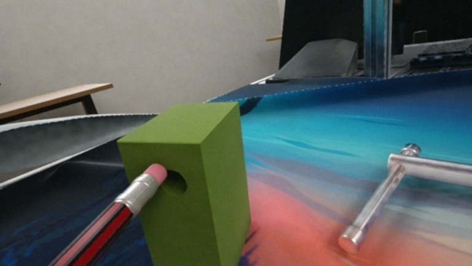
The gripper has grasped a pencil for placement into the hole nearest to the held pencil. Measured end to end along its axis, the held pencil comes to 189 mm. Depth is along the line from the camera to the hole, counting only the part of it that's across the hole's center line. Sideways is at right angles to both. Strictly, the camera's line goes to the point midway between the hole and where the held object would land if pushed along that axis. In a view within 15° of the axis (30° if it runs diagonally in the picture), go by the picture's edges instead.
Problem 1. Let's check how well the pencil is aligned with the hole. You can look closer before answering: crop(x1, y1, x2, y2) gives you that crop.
crop(110, 110, 230, 230)
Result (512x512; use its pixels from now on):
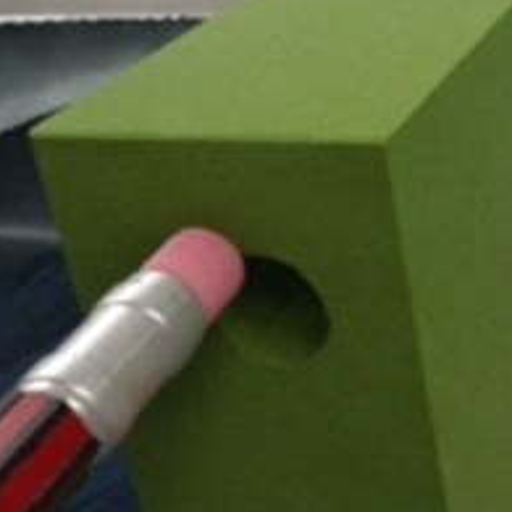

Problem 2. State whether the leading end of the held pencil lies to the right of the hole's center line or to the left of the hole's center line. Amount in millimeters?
left, 6.9 mm

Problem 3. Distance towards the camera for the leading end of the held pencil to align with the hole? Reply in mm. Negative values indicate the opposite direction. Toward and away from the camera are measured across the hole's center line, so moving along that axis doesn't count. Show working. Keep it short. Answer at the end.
Leading end at (210, 259), hole at (268, 312)
Gap along the axis ≈ 0.9 mm
Pushed straight in, it lands at (215, 254)
Its miss has a component of 7.9 px nearer to the camera
Scale that way ≈ 8.49 px/mm
Offset = 7.9 / 8.49 = 0.9 mm
So: -0.9

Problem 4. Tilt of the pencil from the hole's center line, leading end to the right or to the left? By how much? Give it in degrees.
left, 2°

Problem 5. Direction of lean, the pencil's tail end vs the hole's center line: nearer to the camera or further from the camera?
further

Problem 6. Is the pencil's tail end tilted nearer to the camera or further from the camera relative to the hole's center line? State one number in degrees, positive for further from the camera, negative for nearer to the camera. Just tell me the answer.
2

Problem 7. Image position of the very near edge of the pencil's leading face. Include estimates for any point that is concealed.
(230, 236)

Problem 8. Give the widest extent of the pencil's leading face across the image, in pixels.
83 px

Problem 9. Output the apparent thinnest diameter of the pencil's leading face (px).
59 px

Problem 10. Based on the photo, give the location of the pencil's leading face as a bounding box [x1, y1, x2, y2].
[173, 224, 247, 294]

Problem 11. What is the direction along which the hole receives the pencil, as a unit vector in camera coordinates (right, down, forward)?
[0.27, -0.39, 0.88]

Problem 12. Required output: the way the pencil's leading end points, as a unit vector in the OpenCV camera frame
[0.26, -0.43, 0.86]

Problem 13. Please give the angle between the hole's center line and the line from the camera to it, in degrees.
45°
